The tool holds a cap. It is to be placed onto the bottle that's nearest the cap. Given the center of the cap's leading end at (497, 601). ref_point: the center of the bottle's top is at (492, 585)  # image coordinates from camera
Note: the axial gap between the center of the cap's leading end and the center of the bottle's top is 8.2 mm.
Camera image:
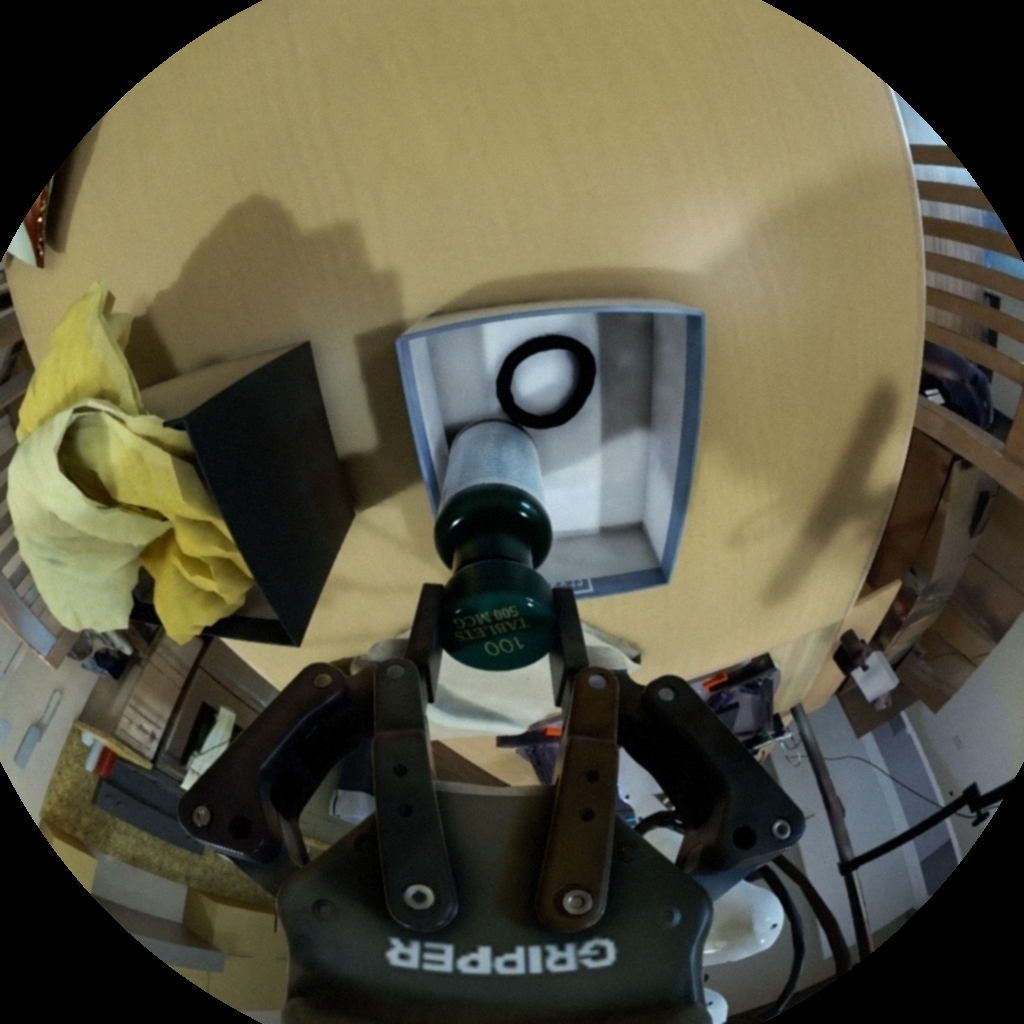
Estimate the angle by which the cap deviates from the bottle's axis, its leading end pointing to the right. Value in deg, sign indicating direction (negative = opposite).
0
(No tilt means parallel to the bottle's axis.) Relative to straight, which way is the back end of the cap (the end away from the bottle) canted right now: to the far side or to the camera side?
Camera side
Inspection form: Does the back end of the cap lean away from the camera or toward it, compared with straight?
The back end leans 4° toward the camera.
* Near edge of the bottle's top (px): (492, 554)
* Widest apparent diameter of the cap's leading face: 111 px
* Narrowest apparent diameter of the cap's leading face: 78 px
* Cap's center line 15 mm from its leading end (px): (497, 633)
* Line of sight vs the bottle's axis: 46°
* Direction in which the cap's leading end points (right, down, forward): [-0.03, -0.53, 0.85]
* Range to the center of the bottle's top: 14.7 cm
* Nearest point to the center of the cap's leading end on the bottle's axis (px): (492, 602)
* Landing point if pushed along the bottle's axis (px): (497, 585)
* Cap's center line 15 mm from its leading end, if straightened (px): (497, 635)
